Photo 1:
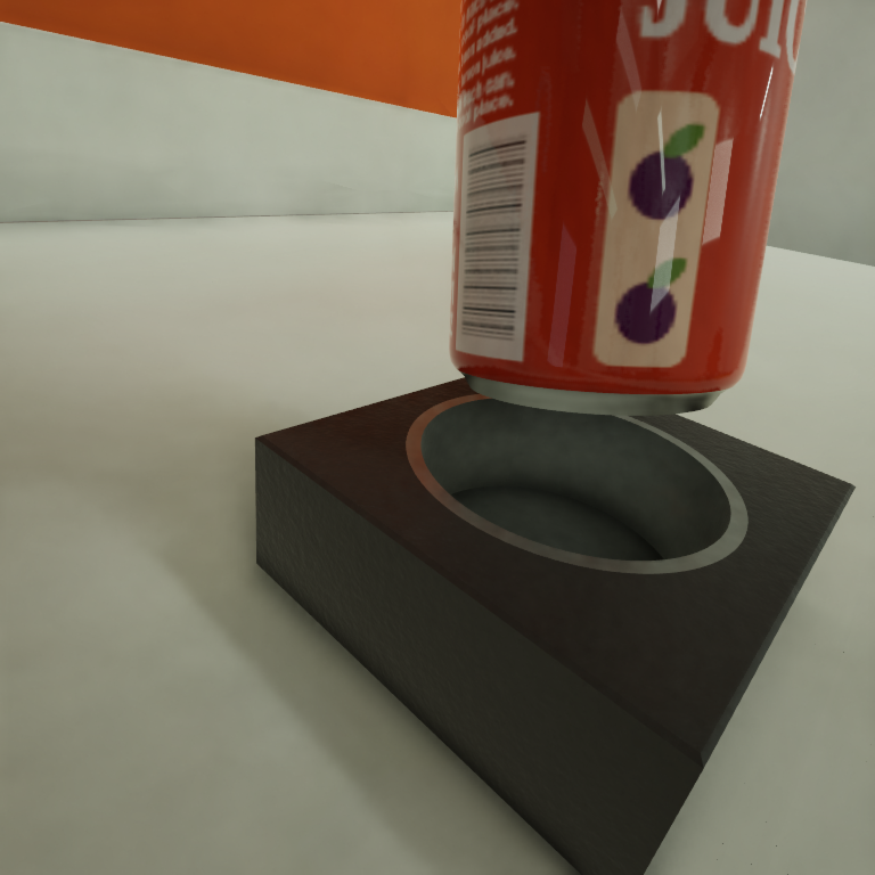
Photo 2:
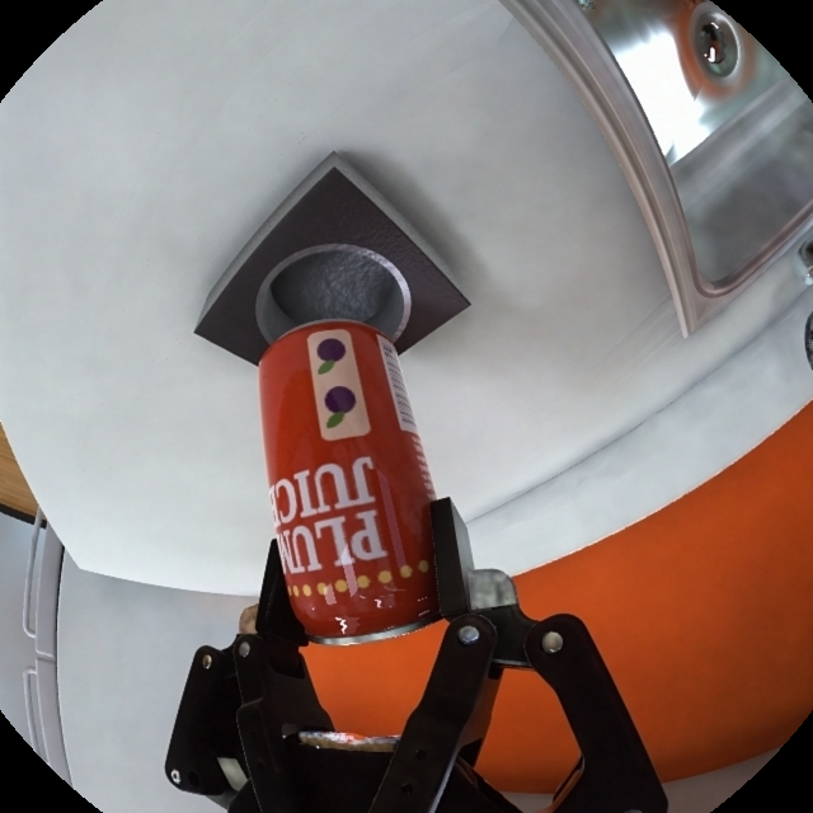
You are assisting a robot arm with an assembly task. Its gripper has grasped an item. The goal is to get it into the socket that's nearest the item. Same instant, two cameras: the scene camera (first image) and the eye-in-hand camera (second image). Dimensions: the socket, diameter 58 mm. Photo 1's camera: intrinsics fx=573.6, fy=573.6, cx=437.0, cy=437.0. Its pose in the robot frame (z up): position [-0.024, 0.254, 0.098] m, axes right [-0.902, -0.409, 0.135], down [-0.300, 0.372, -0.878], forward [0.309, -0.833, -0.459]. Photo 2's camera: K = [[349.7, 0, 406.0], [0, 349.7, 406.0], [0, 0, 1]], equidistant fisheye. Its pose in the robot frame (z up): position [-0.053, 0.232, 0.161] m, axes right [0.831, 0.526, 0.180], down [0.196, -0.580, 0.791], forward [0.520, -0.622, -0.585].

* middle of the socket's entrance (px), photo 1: (570, 460)
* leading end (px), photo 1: (585, 391)
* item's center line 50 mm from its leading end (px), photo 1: (611, 124)
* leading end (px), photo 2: (325, 354)
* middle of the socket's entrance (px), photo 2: (333, 314)
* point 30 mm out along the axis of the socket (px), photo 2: (336, 366)
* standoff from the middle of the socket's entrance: 9.1 mm
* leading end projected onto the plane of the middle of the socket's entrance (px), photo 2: (325, 340)
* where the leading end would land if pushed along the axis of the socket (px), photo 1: (574, 430)
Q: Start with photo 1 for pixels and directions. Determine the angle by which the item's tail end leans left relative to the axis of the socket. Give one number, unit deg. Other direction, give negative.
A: 10
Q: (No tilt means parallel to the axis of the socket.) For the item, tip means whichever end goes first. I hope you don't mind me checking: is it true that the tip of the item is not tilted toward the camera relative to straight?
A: No
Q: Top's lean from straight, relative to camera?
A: 11° away from the camera.
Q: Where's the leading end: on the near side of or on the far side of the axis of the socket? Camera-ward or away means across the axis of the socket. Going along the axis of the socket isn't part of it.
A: far side
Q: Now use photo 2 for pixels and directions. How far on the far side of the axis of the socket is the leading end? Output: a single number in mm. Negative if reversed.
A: 14.0
